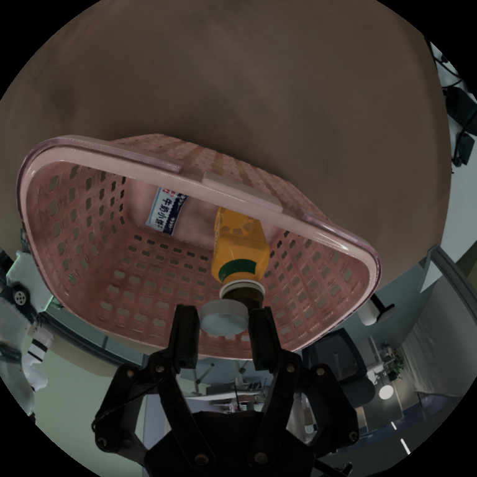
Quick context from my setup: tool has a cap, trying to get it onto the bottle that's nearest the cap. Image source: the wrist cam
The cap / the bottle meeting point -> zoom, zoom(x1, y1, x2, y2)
zoom(160, 240, 300, 380)
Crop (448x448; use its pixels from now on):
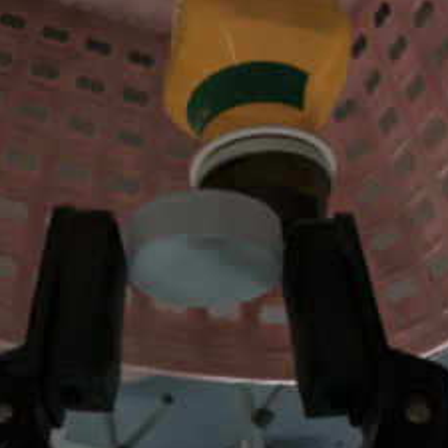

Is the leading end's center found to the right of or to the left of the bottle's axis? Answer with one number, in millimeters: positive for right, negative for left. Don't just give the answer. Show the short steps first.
Leading end at (204, 232), bottle at (267, 218)
Gap along the axis ≈ 8.6 mm
Pushed straight on, it lands at (203, 205)
Its miss has a component of 62.8 px left
Scale that way ≈ 3.78 px/mm
Offset = 62.8 / 3.78 = 16.6 mm
=> -16.6

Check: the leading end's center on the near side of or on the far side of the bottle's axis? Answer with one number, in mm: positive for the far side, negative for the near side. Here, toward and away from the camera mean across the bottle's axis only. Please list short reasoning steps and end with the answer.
Leading end at (204, 232), bottle at (267, 218)
Gap along the axis ≈ 8.6 mm
Pushed straight on, it lands at (203, 205)
Its miss has a component of 16.3 px to the near side
Scale that way ≈ 2.0 px/mm
Offset = 16.3 / 2.0 = 8.2 mm
=> -8.2

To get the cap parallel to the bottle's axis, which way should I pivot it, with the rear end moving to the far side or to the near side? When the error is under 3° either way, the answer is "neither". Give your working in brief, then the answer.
If it were straight, the cap would be seen about 59° from end-on
It's seen about 58° from end-on
Its rear end leans 59 - 58 = 1° to the near side, so its leading end points to the far side
=> neither

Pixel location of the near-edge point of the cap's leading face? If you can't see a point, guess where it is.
(198, 188)

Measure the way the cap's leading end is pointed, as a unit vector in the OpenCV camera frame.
[-0.07, -0.58, 0.81]

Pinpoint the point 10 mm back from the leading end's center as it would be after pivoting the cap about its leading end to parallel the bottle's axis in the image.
(204, 267)

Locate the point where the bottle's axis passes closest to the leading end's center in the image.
(269, 245)
